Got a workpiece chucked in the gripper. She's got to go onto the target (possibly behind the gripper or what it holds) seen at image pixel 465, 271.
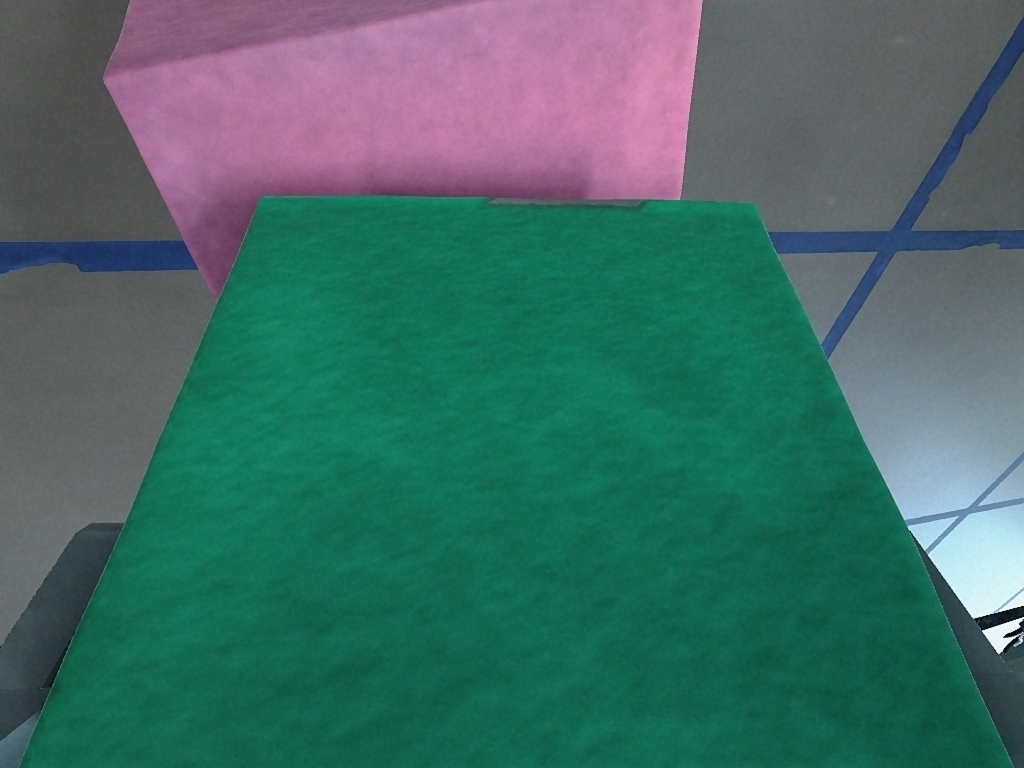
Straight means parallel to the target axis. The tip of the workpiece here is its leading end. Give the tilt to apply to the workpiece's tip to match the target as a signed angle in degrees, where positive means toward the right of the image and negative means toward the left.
-14°

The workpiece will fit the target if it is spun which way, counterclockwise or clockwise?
counterclockwise

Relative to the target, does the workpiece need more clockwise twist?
No.

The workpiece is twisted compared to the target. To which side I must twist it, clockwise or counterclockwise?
Counterclockwise

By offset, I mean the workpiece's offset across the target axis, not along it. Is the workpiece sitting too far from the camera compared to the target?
Yes

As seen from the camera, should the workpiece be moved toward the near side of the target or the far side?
near

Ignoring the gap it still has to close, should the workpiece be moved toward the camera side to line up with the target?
Yes
